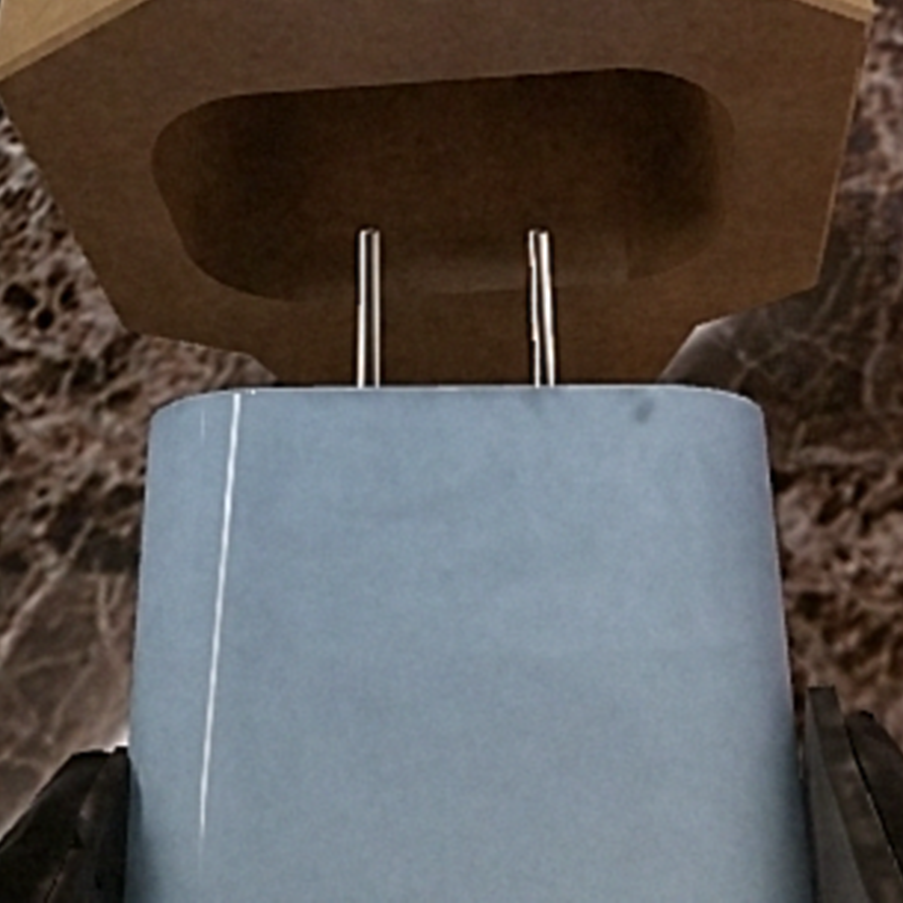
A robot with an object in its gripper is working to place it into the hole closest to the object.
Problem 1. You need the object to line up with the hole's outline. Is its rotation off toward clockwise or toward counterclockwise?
It's off toward clockwise.
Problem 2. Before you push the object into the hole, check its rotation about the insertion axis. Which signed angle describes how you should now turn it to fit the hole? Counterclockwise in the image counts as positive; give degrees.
+7.5°
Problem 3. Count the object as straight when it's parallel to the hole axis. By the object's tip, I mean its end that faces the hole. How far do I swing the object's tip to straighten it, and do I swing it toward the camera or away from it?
11.0°, away from the camera
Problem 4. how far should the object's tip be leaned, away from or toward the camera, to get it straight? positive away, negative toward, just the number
+11.0°
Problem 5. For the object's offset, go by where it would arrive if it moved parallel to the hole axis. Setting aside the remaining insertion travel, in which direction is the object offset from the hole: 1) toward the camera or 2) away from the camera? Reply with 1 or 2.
2
